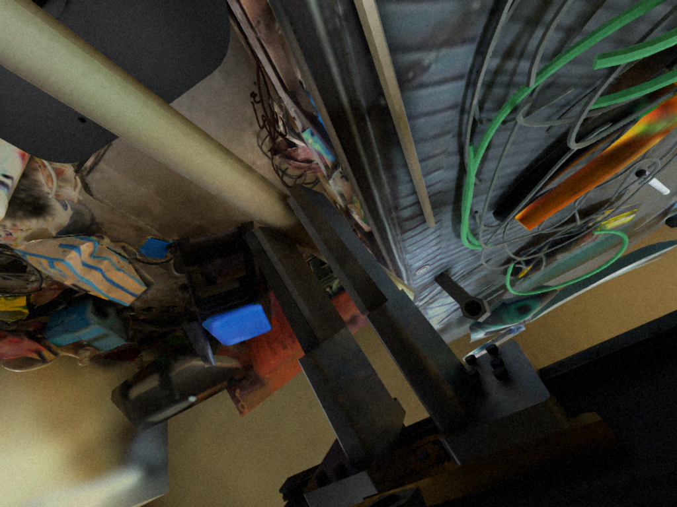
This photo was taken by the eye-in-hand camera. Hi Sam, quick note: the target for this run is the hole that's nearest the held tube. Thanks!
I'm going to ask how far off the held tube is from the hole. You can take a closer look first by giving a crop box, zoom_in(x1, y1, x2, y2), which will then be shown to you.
zoom_in(350, 220, 500, 370)
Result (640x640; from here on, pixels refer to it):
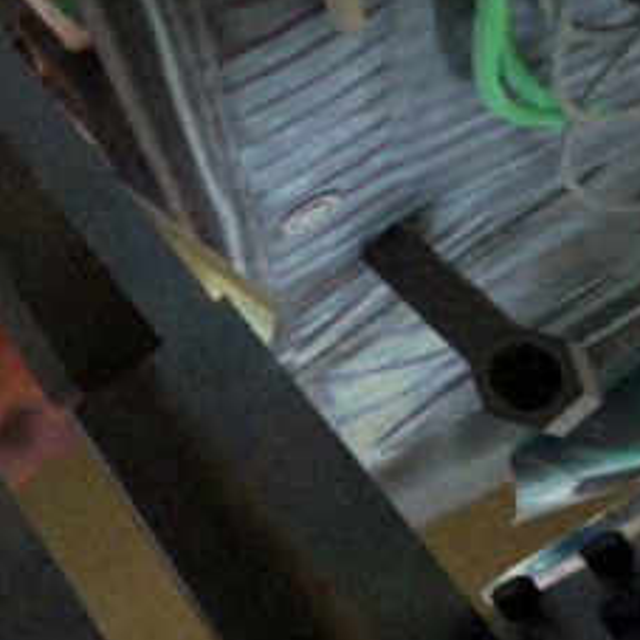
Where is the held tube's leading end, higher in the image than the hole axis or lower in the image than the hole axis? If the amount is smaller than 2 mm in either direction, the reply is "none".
Lower
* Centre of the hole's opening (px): [523, 376]
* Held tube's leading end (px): [230, 326]
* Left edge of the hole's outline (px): [487, 378]
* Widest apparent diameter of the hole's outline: 75 px
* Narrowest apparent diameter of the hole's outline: 66 px
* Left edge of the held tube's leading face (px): [186, 331]
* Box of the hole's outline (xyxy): [488, 342, 561, 410]
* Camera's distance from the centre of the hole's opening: 30.3 cm
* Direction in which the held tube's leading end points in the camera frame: [0.63, 0.43, 0.65]
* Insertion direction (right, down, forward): [0.61, 0.24, 0.76]
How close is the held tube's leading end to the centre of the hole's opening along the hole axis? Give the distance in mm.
Hard to tell from nearly end-on: probably 124 to 156 mm. A look from the side would settle it.
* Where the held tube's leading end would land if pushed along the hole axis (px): [463, 392]
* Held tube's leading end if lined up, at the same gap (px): [319, 297]
